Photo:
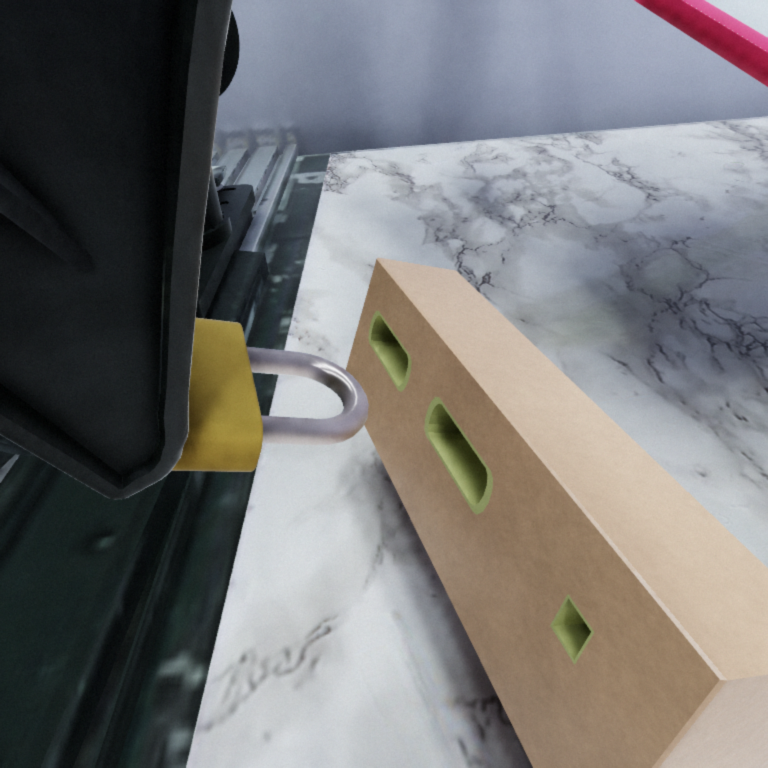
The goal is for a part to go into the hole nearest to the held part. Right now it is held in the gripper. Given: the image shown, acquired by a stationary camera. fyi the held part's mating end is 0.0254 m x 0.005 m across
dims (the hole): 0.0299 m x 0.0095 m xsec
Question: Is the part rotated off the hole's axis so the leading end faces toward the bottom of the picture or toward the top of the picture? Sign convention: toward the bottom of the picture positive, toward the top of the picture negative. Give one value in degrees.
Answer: 0

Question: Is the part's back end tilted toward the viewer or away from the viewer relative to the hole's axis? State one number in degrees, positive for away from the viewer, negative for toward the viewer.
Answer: -1

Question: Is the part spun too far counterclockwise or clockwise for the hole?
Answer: Clockwise

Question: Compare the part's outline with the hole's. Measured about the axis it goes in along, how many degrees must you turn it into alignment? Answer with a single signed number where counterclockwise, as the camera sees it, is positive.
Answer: +8 degrees

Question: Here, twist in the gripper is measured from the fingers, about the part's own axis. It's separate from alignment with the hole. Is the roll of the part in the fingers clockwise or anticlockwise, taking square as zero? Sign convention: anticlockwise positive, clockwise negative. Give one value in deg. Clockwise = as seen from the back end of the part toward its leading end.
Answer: -7

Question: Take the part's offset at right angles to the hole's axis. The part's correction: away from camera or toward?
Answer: Away from the camera.

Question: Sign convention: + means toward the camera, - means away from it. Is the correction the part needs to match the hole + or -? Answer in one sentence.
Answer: The correction is -.

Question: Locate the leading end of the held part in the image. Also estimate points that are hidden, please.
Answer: (366, 400)

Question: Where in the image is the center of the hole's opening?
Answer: (455, 451)

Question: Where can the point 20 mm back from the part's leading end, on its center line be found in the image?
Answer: (268, 393)

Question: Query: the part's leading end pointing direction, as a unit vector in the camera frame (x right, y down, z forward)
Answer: [0.91, 0.08, 0.42]

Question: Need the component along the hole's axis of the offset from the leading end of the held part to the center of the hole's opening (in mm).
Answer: 24.6

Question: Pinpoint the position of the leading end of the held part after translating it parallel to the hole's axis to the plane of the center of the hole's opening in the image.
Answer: (471, 407)

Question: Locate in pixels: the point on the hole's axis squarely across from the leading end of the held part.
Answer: (352, 447)
